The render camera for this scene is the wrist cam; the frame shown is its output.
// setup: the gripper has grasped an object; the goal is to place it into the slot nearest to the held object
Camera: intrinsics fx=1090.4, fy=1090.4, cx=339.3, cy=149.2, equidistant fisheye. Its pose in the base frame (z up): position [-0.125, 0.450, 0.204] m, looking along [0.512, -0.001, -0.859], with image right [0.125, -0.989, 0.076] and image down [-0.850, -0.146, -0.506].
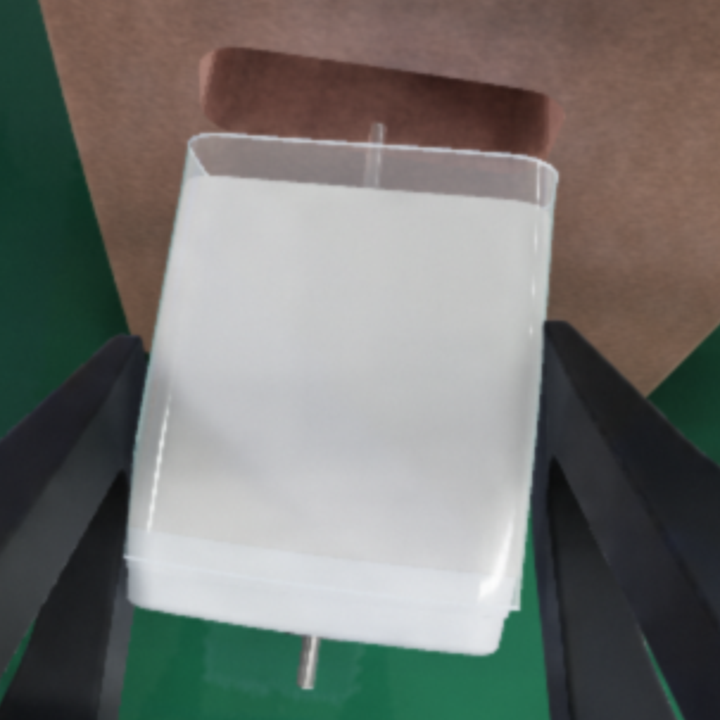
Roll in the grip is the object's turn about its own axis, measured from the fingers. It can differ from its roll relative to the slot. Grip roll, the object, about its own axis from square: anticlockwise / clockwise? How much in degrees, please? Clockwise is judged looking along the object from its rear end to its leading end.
Anticlockwise, 7 degrees
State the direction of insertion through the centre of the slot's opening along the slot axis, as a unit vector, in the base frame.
[1.00, 0.00, 0.00]
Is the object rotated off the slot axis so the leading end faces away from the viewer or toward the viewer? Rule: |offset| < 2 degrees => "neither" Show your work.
If it were straight, the object would be seen about 58° from end-on
It's seen about 67° from end-on
Its rear end leans 67 - 58 = 9° away from the viewer, so its leading end points toward the viewer
=> Toward
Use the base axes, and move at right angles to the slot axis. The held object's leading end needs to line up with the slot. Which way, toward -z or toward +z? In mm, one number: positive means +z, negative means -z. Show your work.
Move to the right ≈ -0.2 mm, along [0.00, -1.00, 0.04]
Move away from the viewer ≈ 0.0 mm, along [0.00, -0.04, -1.00]
z: -0.2 × 0.04 + 0.0 × -1.0 = 0.0 mm
=> 0.0
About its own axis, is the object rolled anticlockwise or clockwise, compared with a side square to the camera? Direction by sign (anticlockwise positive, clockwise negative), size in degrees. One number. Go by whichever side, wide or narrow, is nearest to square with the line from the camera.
8
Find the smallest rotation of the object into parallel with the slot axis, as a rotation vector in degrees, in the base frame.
[0, 9, 0]
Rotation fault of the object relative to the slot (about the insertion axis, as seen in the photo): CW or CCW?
CCW
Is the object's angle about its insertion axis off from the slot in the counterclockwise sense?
Yes.
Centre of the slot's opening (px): (378, 113)
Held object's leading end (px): (378, 124)
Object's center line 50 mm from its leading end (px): (322, 560)
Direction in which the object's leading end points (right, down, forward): [0.13, -0.92, 0.37]
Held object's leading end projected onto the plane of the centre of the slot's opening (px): (380, 113)
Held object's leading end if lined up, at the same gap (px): (377, 124)
